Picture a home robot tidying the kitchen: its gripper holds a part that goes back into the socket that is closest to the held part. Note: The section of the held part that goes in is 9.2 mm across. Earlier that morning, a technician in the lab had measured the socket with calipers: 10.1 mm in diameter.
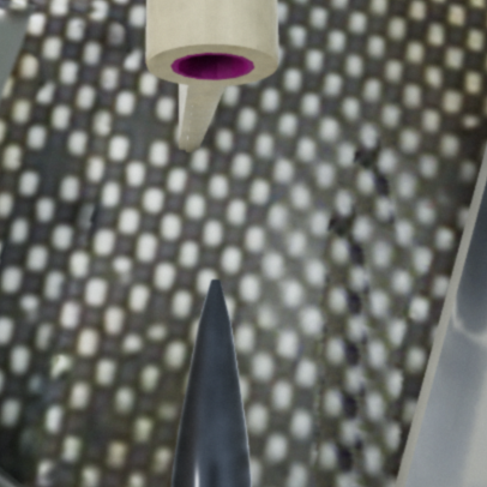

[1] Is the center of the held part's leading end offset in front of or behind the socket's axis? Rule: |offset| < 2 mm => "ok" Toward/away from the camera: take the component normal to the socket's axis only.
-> In front
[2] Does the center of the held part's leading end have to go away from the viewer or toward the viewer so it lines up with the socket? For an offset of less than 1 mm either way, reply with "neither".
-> Away
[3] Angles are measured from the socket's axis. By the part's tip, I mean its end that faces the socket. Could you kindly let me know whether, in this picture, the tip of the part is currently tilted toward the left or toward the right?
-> The tip is tilted toward the right.
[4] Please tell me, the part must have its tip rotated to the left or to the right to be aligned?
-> To the left.
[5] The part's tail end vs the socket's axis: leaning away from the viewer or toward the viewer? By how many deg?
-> Toward, 5.7°
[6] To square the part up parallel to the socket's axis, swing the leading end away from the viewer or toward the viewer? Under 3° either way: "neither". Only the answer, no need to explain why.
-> Toward
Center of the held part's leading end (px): [215, 280]
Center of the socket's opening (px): [212, 67]
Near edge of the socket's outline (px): [212, 54]
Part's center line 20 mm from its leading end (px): [212, 454]
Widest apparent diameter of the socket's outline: 73 px
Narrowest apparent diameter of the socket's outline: 23 px
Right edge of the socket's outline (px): [249, 67]
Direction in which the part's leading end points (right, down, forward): [0.00, -0.95, 0.32]
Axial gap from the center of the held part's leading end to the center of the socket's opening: 29.6 mm
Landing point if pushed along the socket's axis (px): [213, 51]
